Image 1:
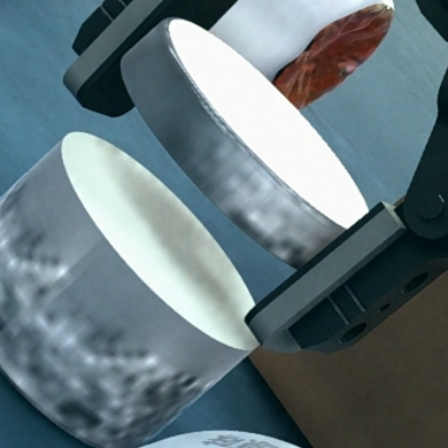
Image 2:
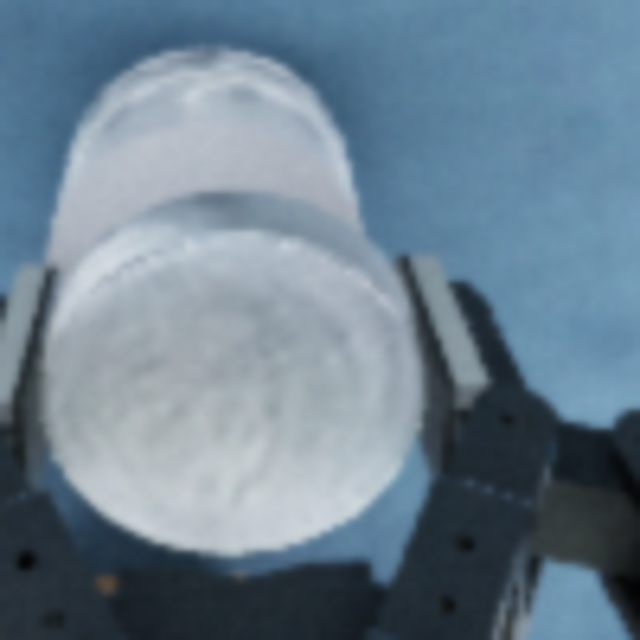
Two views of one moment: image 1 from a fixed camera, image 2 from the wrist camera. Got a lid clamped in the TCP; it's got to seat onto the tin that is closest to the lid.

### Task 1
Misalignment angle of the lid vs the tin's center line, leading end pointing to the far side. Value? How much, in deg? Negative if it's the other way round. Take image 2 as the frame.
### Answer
0
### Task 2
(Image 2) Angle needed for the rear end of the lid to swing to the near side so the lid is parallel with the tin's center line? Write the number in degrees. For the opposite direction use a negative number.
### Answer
0
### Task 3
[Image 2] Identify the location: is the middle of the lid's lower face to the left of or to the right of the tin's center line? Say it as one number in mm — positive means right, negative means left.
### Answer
4.2
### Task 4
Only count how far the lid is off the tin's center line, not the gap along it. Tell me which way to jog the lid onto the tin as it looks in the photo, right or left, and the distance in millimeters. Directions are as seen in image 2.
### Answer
Left, 4.2 millimeters
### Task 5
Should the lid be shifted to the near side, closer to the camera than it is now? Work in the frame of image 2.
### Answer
Yes
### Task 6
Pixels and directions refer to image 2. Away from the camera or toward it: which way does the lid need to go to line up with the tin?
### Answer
toward
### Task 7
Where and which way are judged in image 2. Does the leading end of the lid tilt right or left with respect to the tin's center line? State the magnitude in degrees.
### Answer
left, 1 deg
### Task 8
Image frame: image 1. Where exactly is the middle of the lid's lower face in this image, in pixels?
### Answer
(227, 164)
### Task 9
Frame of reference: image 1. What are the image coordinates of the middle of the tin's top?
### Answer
(163, 238)
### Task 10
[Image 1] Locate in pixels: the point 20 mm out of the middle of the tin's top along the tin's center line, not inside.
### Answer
(234, 175)
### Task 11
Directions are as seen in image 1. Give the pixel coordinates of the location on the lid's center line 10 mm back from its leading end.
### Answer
(262, 131)
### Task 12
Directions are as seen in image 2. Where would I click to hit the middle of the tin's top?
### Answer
(207, 268)
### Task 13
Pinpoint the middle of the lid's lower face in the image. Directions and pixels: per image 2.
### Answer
(231, 352)
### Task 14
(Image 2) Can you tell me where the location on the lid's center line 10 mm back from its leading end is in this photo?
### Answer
(233, 393)
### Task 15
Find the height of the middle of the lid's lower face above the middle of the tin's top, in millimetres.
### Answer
19.3 mm
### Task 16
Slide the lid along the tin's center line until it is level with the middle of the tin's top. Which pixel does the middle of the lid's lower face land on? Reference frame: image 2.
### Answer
(230, 285)
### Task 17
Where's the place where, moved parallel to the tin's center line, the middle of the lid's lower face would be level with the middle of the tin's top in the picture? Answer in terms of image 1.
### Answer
(160, 225)
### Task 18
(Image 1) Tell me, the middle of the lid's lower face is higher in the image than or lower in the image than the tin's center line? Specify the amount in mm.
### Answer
higher, 2.5 mm
